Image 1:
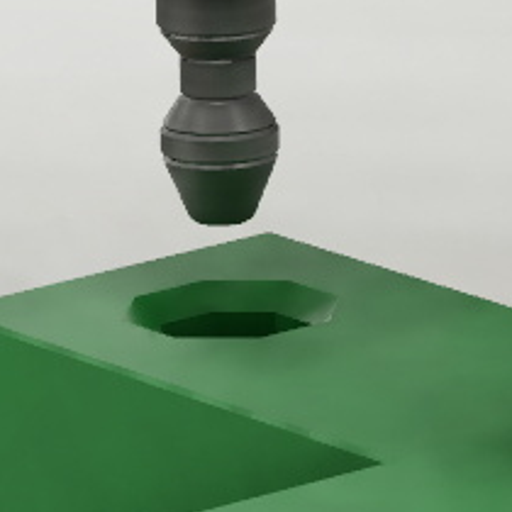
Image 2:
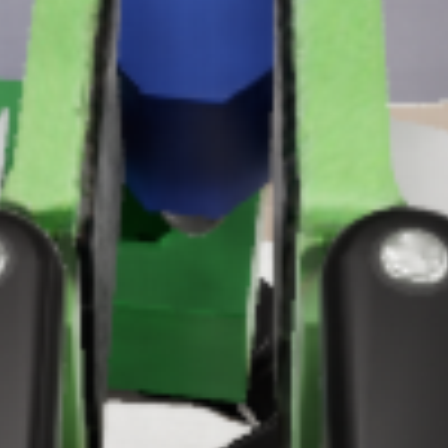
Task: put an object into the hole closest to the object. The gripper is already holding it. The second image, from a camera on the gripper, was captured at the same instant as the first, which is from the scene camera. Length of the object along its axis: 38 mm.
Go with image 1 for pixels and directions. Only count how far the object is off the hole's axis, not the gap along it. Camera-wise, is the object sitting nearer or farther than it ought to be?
farther
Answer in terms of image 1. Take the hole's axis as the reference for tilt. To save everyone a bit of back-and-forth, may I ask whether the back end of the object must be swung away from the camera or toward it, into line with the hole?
Toward
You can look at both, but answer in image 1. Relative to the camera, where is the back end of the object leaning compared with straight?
Away from the camera
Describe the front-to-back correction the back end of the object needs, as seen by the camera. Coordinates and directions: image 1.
Leaning toward the camera
